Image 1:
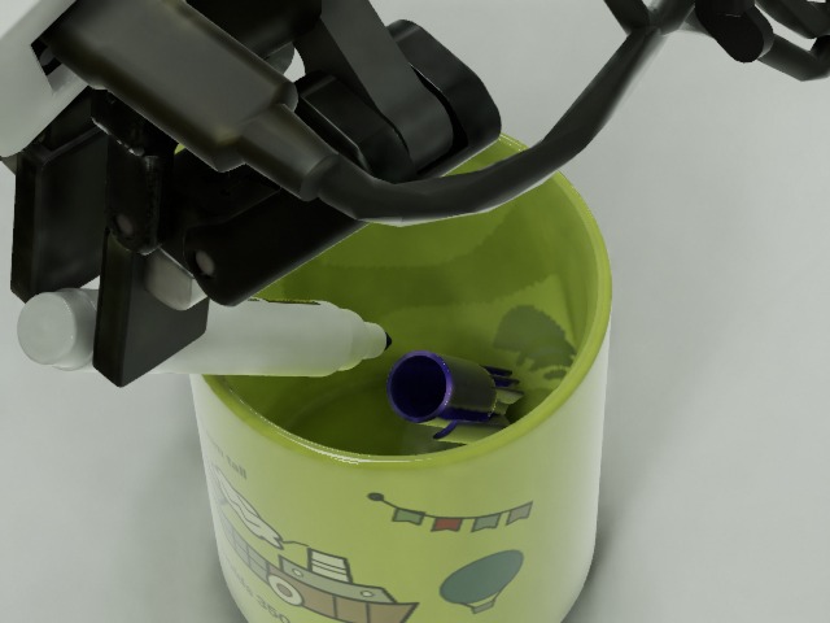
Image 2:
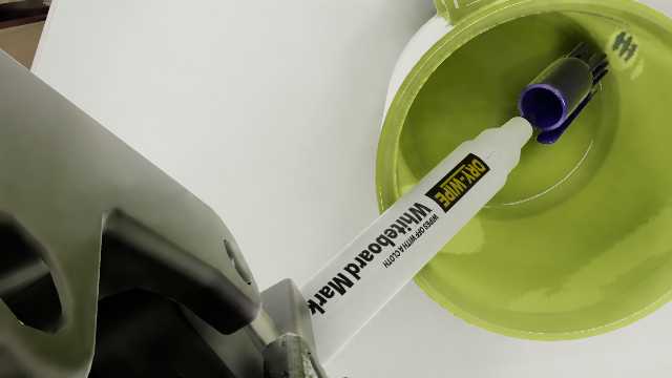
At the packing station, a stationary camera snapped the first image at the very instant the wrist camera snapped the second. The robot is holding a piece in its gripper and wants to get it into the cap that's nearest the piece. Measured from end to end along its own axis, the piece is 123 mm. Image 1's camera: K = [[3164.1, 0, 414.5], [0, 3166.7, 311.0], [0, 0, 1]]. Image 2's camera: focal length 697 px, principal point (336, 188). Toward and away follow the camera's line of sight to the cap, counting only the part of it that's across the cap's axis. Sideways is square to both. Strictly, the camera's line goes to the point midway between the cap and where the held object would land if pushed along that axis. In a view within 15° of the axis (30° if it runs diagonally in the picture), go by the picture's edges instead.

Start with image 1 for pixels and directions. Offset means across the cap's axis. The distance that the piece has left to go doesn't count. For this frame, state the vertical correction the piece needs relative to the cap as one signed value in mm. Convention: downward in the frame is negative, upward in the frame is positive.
-8.0 mm
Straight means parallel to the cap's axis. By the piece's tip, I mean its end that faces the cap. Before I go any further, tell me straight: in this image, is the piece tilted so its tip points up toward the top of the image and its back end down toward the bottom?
Yes
